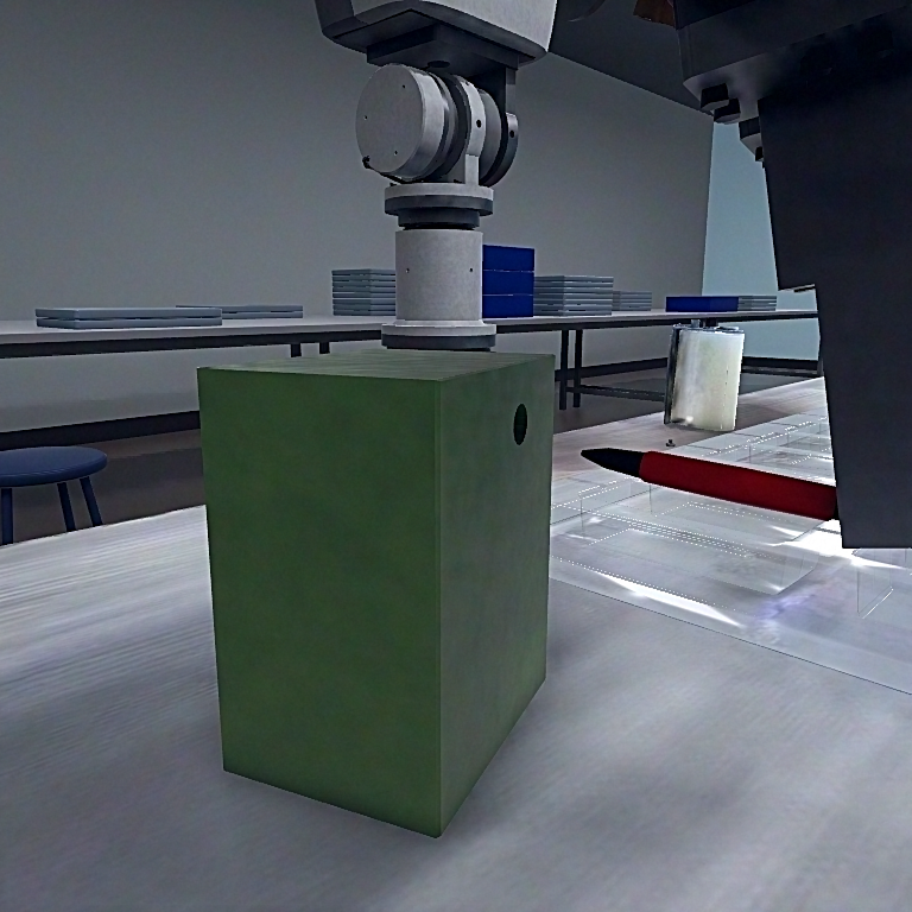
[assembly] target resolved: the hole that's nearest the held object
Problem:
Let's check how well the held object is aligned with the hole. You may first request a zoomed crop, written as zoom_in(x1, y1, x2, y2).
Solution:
zoom_in(470, 260, 750, 540)
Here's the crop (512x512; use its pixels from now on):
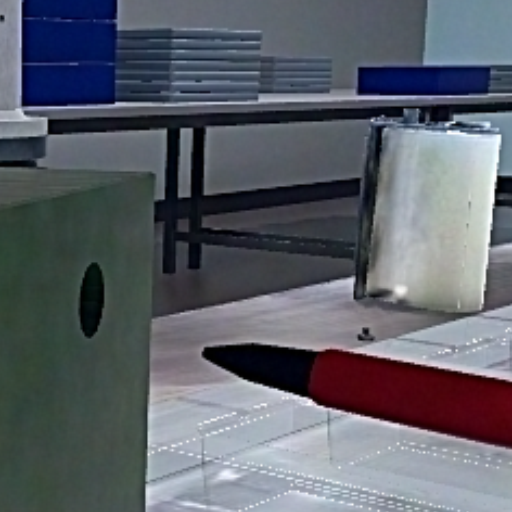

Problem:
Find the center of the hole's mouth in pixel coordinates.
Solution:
(91, 300)

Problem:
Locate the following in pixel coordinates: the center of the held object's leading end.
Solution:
(204, 352)

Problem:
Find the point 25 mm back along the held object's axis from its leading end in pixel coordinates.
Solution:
(449, 402)

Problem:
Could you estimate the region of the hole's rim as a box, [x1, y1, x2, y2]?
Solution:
[79, 262, 104, 337]

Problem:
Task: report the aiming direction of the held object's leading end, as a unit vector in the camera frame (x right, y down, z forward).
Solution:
[-0.86, -0.19, 0.48]

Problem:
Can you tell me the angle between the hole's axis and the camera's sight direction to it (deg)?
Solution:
71.2°

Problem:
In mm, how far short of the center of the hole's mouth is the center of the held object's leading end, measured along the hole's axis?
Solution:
13.1 mm

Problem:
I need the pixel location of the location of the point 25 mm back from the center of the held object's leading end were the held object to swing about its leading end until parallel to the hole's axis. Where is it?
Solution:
(457, 374)

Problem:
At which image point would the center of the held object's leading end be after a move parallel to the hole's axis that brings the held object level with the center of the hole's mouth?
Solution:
(85, 342)

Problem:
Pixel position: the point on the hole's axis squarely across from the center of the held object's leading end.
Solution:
(210, 308)

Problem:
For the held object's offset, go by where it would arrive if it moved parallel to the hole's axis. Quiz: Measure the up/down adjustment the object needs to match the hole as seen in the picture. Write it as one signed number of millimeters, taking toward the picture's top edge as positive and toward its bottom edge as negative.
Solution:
+4.6 mm

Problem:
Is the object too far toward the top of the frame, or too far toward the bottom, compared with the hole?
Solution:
Too far toward the bottom

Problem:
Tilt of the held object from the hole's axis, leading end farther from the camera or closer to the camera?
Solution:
Farther

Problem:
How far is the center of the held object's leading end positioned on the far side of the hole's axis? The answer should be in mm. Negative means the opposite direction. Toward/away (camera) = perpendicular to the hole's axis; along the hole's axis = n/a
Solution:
-0.9
